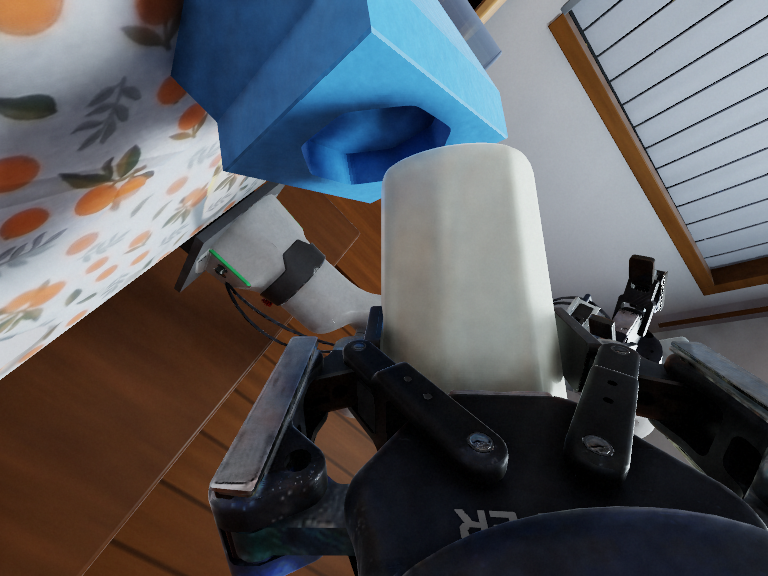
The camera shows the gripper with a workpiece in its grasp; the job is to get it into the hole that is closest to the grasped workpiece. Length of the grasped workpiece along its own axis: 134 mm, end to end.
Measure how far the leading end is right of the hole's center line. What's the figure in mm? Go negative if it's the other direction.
34
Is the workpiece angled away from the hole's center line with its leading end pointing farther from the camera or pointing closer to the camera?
closer
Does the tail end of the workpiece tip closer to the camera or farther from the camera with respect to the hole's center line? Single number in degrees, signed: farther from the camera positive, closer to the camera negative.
4.8
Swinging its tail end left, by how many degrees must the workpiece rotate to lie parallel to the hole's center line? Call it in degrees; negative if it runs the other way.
-5.5
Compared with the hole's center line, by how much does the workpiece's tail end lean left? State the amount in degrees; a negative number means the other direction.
5.5
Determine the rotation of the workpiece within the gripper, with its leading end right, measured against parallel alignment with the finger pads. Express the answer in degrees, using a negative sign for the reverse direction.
-4.2
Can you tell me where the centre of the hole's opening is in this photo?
(376, 153)
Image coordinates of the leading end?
(451, 170)
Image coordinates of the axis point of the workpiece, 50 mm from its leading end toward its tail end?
(458, 275)
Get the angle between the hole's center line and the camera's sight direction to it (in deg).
63.2°
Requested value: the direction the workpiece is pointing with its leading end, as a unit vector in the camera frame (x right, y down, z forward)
[-0.07, -1.00, -0.02]
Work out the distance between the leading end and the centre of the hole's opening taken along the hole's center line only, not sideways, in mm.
16 mm
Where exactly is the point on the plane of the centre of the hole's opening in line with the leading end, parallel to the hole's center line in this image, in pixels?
(445, 137)
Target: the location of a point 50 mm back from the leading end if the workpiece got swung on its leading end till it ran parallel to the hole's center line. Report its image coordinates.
(469, 274)
